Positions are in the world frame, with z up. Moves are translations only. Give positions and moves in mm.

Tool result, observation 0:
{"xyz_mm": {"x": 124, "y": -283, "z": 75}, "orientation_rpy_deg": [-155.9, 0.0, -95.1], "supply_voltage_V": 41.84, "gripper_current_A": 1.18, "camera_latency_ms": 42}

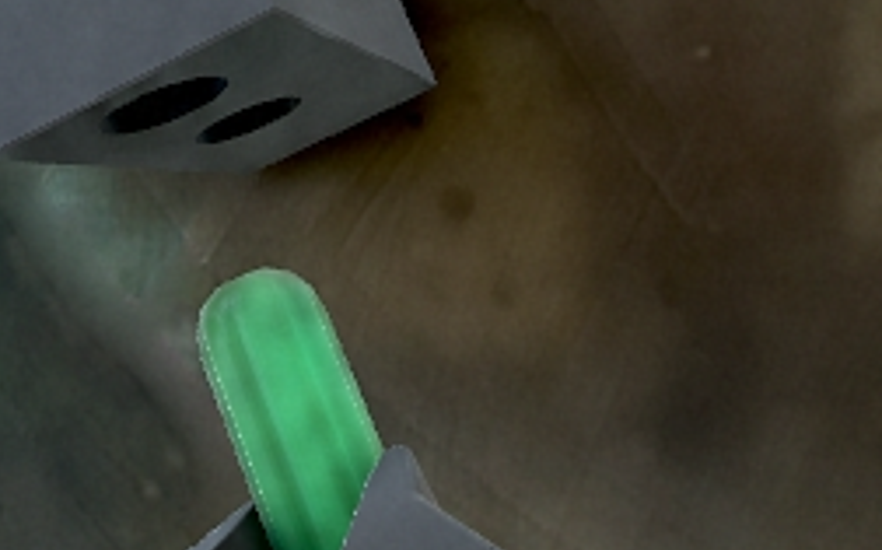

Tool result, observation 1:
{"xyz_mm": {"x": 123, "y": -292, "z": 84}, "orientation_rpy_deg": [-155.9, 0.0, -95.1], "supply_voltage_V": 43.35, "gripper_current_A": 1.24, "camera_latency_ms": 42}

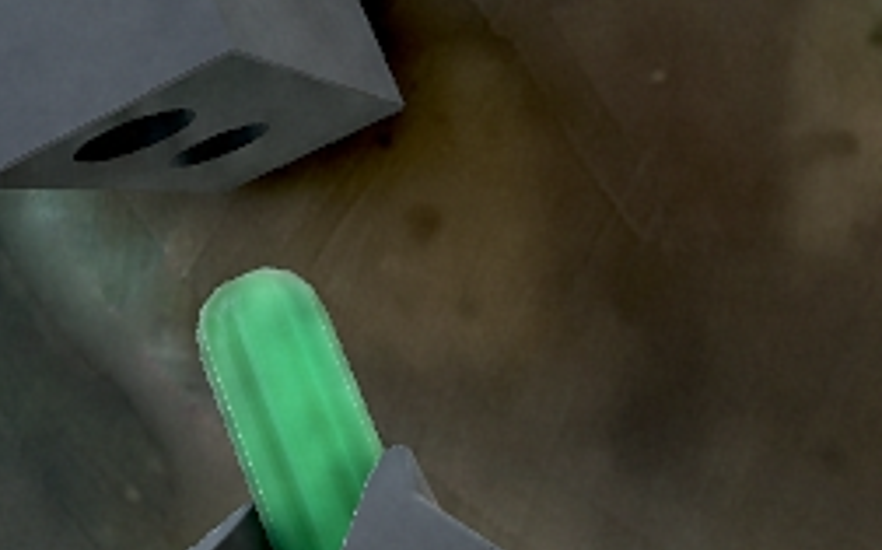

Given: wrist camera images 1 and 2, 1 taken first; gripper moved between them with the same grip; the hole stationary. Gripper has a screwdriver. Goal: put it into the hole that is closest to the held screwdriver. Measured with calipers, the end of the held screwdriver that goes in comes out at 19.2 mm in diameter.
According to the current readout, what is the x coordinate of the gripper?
123 mm

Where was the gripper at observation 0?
{"x": 124, "y": -283, "z": 75}
